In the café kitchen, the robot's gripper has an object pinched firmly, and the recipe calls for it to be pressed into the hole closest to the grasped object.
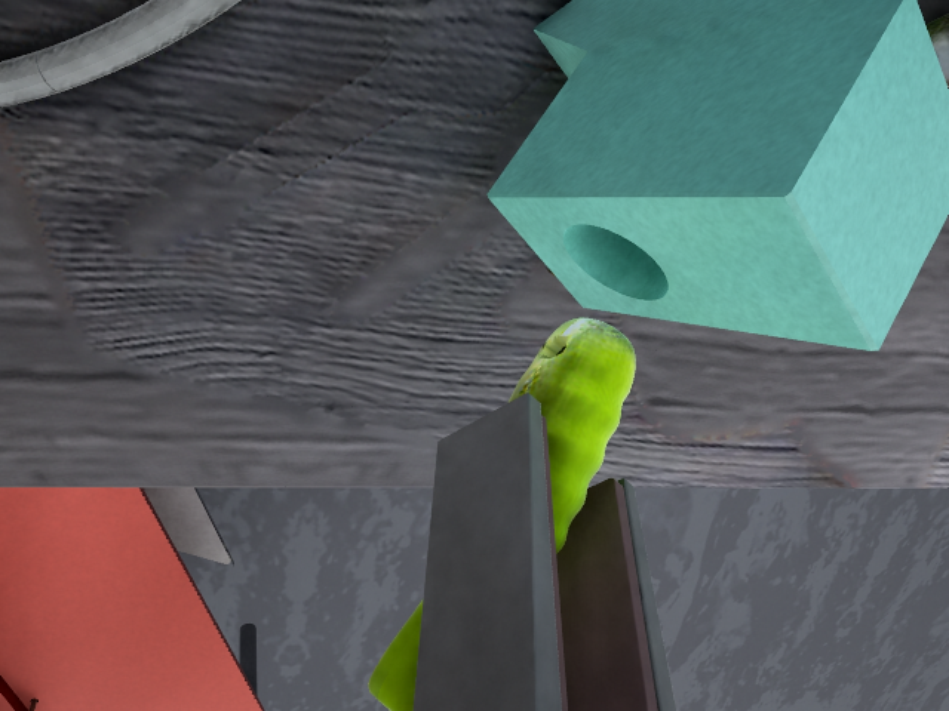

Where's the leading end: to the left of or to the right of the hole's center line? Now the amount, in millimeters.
right, 5.3 mm
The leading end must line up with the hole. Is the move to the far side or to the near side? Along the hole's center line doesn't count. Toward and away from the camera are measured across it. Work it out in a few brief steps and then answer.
Leading end at (604, 330), hole at (614, 263)
Gap along the axis ≈ 11.6 mm
Pushed straight in, it lands at (634, 283)
Its miss has a component of 6.3 px to the far side
Scale that way ≈ 2.2 px/mm
Offset = 6.3 / 2.2 = 2.9 mm
Answer: near side
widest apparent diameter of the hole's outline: 119 px
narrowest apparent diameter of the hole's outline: 51 px
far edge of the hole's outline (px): (602, 284)
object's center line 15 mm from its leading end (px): (571, 397)
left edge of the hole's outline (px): (563, 233)
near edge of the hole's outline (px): (628, 239)
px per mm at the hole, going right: 5.2
